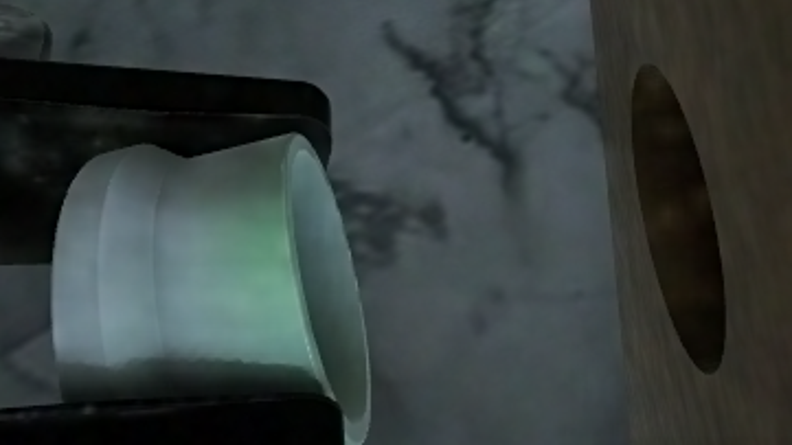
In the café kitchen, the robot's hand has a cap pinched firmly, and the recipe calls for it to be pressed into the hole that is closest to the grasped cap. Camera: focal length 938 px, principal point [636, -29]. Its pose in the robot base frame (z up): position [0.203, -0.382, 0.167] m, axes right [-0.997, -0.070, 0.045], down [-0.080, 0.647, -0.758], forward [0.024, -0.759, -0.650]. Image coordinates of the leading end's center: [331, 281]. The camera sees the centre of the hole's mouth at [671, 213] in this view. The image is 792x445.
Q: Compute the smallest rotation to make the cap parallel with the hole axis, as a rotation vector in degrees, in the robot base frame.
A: [2, -5, -2]
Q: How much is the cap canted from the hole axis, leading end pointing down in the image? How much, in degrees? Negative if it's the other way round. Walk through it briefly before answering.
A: Leading end at [331, 281]
10 mm back along its center line: [221, 315]
If it were straight, that would be at [218, 305]
The difference has a component of 9.6 px down in the image
At about 11.4 px/mm, that's 9.6 / 11.4 = 0.8 mm
Its tail end leans asin(0.8 / 10) = 5° that way, so its leading end points up in the image
Answer: -5
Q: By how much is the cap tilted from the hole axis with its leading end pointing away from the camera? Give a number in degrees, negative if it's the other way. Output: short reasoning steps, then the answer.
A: If it were straight, the cap would be seen about 97° from end-on
It's seen about 100° from end-on
Its tail end leans 100 - 97 = 3° away from the camera, so its leading end points toward the camera
Answer: -3
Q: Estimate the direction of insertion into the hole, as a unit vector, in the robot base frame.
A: [-0.94, -0.34, 0.00]
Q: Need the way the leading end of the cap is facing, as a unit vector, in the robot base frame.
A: [-0.92, -0.37, 0.10]
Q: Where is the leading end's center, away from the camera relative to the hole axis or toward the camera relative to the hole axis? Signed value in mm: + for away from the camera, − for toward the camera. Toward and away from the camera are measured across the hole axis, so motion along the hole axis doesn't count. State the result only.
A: 0.4
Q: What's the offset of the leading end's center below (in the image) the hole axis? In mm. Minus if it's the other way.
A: -0.3
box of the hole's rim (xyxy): [631, 63, 725, 374]
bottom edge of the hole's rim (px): [705, 373]
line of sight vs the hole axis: 77°
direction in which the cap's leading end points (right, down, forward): [0.95, -0.24, 0.19]
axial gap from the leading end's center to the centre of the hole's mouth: 33.2 mm
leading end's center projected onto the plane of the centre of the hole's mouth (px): [670, 210]
